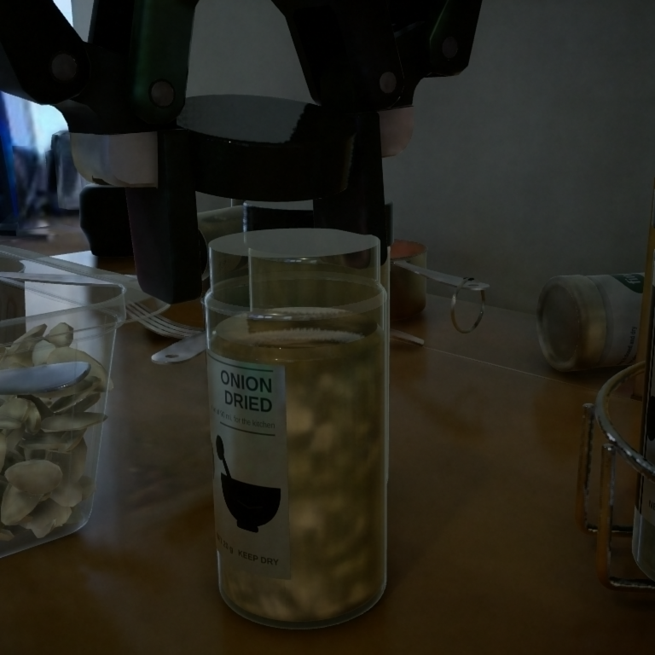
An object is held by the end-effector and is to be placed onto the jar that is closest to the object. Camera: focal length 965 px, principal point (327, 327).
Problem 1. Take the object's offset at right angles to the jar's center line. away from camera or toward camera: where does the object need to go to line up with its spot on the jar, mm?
toward camera, 4.8 mm
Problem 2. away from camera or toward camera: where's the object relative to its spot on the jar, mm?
away from camera, 4.8 mm
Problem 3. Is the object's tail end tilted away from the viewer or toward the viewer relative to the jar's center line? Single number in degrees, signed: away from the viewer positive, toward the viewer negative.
-12
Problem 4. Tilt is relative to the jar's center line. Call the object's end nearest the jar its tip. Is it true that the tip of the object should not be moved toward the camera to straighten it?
No
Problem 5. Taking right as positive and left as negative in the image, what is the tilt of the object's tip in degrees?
-5°
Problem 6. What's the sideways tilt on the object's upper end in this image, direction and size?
Right, 5°
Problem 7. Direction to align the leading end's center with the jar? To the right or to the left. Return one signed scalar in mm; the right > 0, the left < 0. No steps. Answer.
8.6
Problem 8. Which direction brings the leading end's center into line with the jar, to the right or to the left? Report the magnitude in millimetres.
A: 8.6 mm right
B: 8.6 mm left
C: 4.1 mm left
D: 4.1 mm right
A
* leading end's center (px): (255, 170)
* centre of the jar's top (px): (294, 240)
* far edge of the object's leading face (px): (258, 144)
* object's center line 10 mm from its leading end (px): (258, 127)
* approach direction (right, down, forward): [0.01, 0.97, 0.25]
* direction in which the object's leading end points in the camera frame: [-0.10, 0.90, 0.43]
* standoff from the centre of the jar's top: 15.6 mm
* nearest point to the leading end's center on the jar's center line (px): (293, 172)
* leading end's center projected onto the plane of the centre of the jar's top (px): (257, 238)
